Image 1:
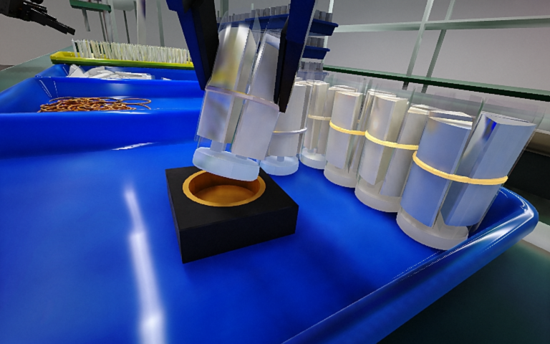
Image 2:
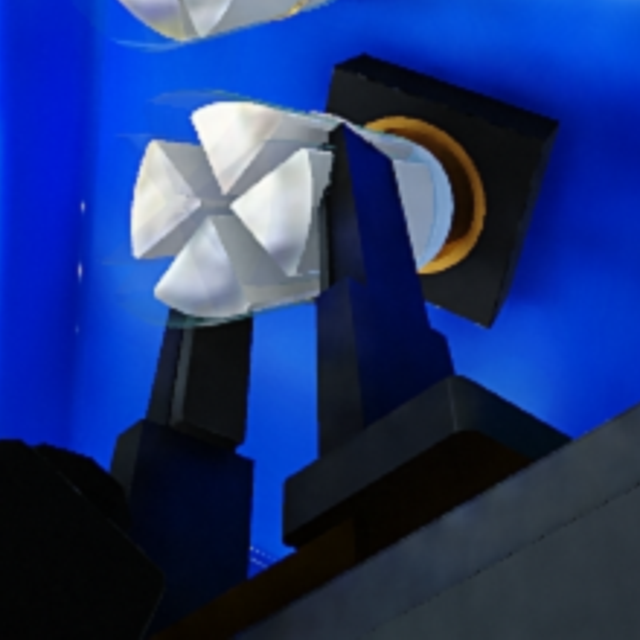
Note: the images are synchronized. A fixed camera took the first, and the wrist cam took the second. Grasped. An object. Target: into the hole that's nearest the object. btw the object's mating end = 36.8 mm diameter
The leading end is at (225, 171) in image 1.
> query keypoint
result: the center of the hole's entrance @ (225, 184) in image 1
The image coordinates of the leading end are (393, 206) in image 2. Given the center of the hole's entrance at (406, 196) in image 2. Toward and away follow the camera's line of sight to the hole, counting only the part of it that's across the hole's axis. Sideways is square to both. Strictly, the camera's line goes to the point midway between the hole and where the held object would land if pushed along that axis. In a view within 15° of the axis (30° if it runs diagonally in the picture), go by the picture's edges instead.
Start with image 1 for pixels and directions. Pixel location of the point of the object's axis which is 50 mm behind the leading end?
(248, 83)
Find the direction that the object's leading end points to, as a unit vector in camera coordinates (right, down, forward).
[-0.28, 0.96, 0.10]
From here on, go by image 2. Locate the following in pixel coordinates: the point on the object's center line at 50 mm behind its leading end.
(276, 205)
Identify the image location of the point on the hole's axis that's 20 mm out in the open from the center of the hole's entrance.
(375, 225)
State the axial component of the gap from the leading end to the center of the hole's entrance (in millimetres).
8 mm
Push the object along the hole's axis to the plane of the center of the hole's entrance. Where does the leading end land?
(405, 196)
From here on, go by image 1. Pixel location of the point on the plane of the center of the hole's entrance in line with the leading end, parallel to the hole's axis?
(225, 183)
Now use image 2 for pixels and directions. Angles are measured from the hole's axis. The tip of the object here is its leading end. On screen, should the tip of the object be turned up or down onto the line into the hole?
up
